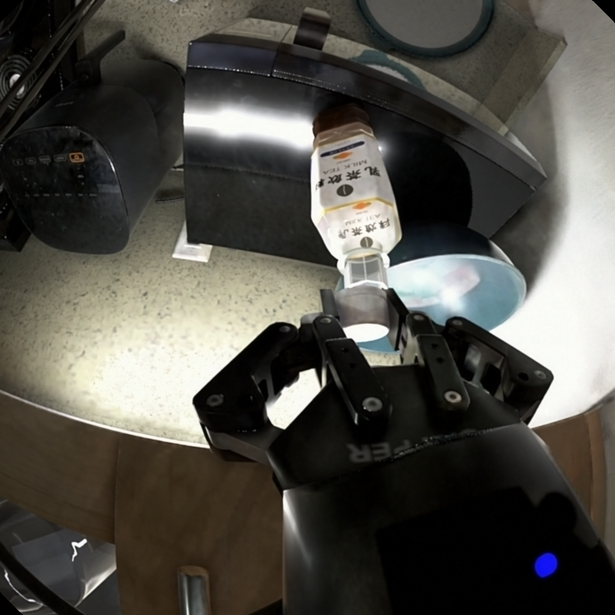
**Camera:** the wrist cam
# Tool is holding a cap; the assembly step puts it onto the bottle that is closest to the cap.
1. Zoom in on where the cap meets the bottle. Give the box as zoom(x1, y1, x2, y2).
zoom(310, 250, 420, 360)
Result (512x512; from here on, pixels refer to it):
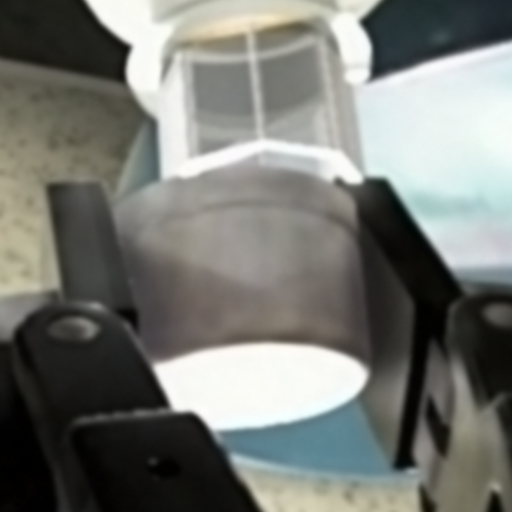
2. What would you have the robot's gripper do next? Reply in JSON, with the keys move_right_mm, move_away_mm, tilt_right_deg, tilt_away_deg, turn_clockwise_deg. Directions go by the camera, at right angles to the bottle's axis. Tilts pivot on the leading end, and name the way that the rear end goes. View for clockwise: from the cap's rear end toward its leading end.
{"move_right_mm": 5.0, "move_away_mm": 5.4, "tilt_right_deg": -1, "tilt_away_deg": -7, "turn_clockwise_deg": 0}
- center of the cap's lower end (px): (228, 221)
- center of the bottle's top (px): (266, 199)
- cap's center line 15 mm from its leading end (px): (238, 336)
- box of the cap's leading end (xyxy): [100, 164, 355, 269]
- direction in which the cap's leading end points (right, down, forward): [-0.02, -0.92, 0.38]
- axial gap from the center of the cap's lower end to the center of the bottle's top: 0.0061 m
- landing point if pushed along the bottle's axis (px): (224, 180)
